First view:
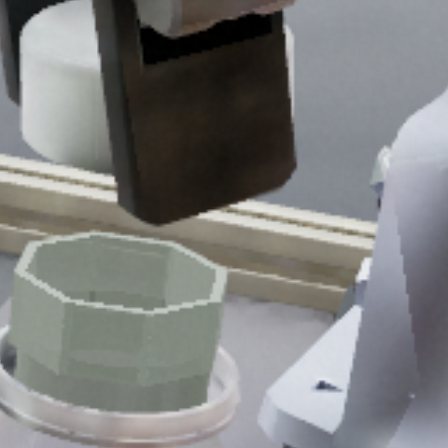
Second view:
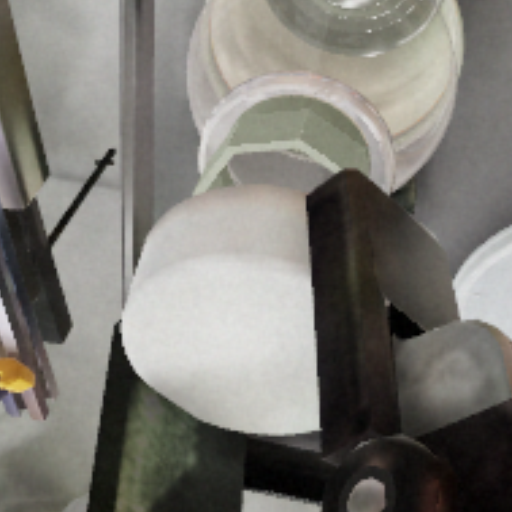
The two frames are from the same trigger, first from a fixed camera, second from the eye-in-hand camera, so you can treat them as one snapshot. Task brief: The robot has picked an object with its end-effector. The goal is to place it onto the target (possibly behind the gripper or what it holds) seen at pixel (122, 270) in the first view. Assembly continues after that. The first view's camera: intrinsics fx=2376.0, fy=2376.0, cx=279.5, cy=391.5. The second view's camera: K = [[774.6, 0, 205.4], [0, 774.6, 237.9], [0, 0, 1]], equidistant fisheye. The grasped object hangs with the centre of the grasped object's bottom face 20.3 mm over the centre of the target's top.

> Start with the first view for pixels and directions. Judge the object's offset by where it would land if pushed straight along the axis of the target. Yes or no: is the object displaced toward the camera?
Yes

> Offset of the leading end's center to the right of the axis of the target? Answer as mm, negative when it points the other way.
2.6

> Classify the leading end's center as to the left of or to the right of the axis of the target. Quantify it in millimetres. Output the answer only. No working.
2.6 mm right

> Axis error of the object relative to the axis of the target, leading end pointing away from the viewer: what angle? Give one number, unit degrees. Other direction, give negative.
2

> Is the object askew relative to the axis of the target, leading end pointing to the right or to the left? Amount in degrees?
5° right

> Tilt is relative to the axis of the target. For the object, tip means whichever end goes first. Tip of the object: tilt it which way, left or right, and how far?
5° to the left
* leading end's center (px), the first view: (158, 132)
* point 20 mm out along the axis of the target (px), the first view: (138, 126)
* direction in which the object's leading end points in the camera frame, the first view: [-0.04, 0.90, 0.44]
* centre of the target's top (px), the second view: (281, 216)
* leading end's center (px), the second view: (265, 283)
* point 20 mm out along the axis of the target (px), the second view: (257, 298)
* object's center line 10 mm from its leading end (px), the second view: (255, 337)
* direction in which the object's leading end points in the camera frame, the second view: [0.18, -0.65, 0.74]
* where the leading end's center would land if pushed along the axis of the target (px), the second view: (288, 201)
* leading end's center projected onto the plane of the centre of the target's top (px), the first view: (141, 278)
